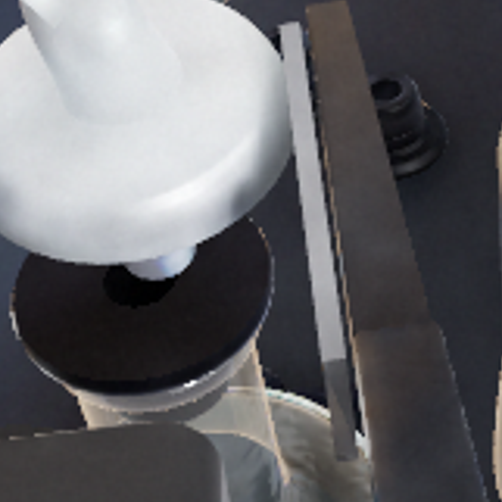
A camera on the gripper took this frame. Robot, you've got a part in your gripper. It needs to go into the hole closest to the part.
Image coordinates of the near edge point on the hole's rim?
[147, 305]
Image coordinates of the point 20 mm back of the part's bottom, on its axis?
[127, 129]
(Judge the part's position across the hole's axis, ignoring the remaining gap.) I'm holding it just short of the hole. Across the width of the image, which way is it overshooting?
To the right.
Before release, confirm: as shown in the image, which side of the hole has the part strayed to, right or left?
Right
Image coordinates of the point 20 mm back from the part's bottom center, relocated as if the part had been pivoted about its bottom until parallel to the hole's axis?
[123, 121]
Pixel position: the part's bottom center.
[159, 253]
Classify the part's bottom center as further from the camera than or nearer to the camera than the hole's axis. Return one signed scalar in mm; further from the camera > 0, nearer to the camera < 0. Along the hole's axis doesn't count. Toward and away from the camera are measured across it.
-9.8
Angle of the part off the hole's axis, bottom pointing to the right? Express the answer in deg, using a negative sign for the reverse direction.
-1
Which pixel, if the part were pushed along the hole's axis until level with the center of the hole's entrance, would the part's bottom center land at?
[179, 328]
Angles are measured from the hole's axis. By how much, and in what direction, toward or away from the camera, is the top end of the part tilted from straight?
4° toward the camera
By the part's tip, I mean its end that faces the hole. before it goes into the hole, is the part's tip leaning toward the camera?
no
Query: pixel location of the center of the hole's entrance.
[139, 279]
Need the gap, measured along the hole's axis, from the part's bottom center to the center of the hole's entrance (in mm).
13.1
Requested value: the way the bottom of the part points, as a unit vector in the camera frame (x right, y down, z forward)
[0.15, 0.65, 0.74]
